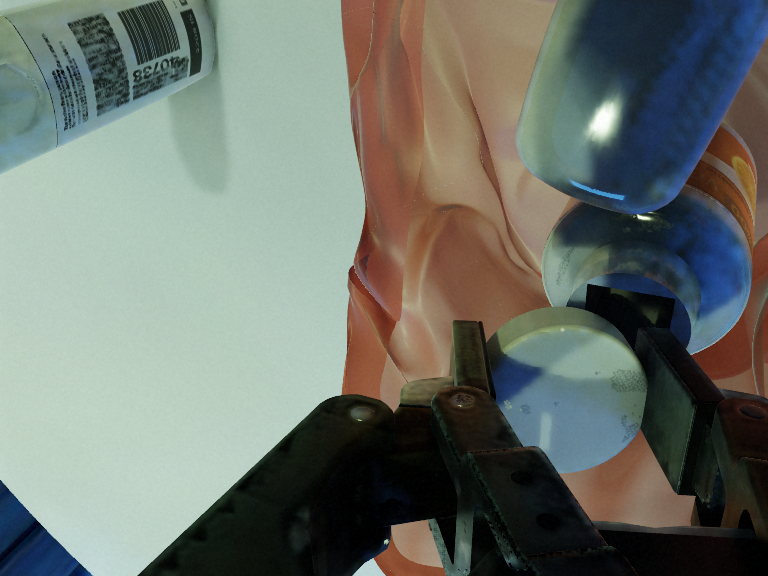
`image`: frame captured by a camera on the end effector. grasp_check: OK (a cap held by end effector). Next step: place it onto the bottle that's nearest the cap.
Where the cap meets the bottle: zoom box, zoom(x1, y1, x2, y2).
zoom(410, 170, 740, 500)
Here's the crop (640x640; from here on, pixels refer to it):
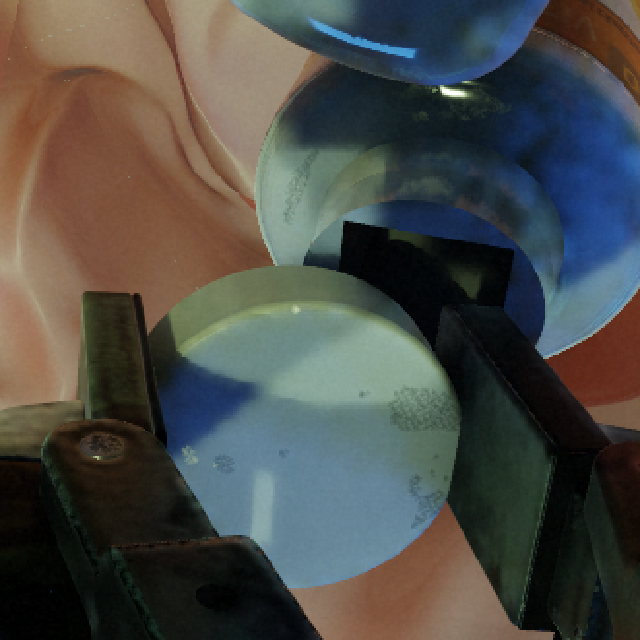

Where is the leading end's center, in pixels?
[279, 407]

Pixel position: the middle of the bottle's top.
[417, 301]

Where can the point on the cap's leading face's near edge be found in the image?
[309, 265]

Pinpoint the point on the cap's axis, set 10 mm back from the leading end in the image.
[294, 448]

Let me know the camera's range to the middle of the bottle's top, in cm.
18.6 cm

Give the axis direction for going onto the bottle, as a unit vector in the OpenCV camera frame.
[0.43, -0.52, 0.74]

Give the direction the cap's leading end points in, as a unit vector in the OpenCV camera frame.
[0.06, -0.36, 0.93]

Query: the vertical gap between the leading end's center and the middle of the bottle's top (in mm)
20.8 mm

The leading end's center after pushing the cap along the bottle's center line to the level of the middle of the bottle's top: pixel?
[316, 315]

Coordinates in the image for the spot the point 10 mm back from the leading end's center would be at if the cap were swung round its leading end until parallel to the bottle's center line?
[259, 458]

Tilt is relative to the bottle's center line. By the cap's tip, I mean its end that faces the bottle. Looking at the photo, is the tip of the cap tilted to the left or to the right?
To the left.

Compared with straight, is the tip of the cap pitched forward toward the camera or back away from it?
The tip is pitched back away from the camera.

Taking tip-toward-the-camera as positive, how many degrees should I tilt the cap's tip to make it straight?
16 degrees

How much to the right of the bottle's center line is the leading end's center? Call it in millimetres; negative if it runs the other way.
-11.8

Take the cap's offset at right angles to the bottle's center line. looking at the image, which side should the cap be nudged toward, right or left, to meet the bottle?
right

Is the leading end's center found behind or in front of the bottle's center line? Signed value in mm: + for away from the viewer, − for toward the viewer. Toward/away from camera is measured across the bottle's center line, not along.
7.7

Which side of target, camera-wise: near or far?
Far.
